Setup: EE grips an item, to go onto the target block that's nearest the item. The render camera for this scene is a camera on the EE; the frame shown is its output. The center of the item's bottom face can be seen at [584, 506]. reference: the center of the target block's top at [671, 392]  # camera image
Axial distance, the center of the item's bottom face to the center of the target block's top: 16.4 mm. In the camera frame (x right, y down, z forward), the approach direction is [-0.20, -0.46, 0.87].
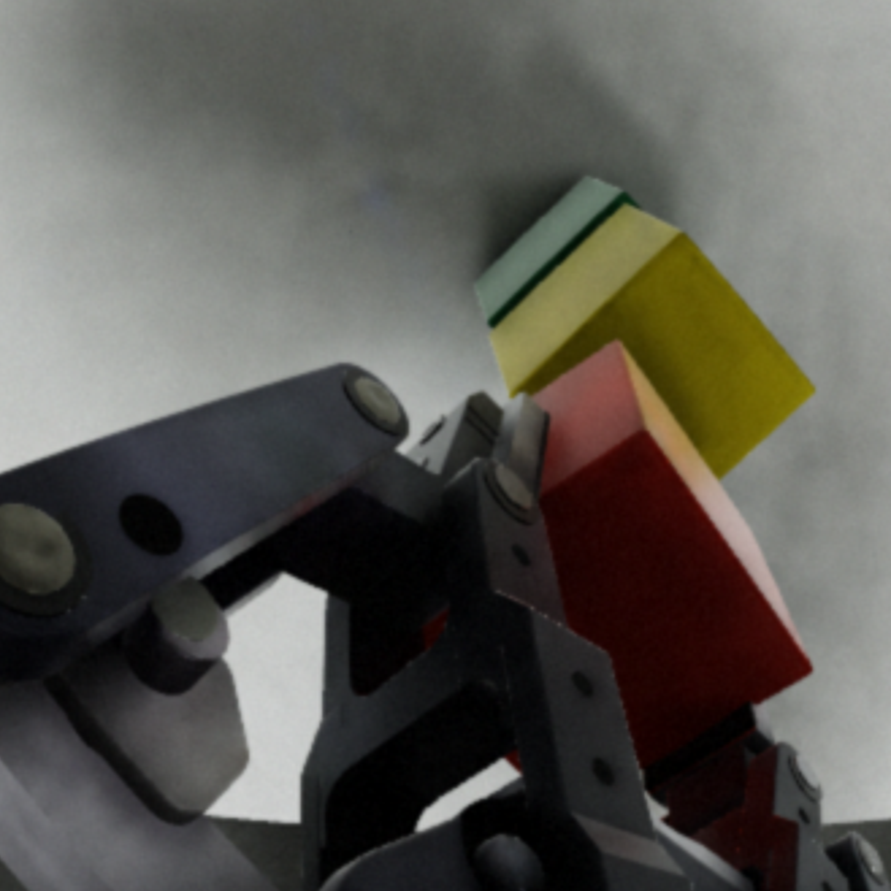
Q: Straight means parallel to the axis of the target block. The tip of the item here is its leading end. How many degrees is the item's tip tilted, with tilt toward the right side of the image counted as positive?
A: 9°
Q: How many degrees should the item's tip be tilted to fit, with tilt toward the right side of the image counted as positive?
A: -9°
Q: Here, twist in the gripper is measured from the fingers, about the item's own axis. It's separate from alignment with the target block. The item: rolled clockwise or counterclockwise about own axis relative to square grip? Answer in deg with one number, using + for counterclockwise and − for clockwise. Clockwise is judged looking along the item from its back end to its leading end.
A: -7
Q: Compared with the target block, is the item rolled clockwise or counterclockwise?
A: clockwise
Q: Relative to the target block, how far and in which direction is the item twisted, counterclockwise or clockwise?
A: It's twisted 8° clockwise.
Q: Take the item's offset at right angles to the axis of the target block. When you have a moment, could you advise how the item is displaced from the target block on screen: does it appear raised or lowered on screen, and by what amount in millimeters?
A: Lowered, 16.6 mm
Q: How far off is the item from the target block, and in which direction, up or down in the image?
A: 16.6 mm down
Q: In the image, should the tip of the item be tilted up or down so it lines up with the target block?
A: up
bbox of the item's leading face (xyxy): [409, 336, 751, 650]
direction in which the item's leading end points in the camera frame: [-0.04, -0.44, 0.90]
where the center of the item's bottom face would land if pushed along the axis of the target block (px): [569, 472]
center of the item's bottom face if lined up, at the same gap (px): [695, 420]
